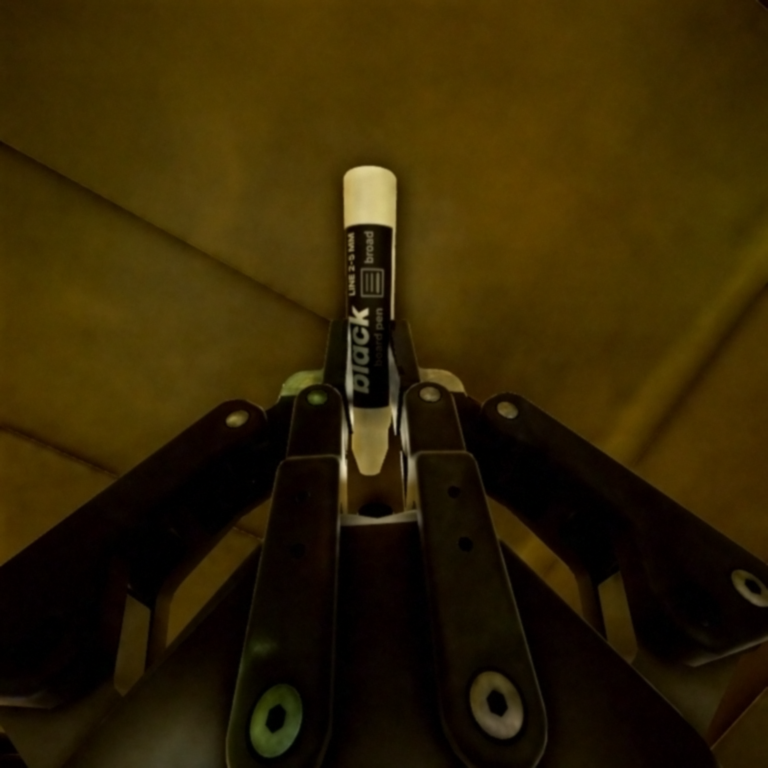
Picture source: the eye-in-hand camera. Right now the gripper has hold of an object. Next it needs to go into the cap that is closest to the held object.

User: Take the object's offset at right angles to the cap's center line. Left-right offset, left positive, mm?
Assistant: 2.4 mm
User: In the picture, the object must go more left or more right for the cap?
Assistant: More right
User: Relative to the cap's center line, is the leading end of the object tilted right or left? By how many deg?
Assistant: 0°
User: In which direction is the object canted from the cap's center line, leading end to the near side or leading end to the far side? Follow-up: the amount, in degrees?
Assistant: 0°
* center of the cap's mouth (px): [375, 512]
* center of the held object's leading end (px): [369, 470]
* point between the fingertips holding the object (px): [369, 341]
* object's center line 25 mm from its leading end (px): [369, 411]
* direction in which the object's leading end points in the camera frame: [-0.01, 0.98, 0.18]
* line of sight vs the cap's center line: 59°
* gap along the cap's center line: 19.5 mm
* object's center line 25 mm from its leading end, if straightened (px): [370, 411]
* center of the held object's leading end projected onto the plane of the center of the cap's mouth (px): [369, 514]
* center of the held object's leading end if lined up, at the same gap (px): [375, 469]
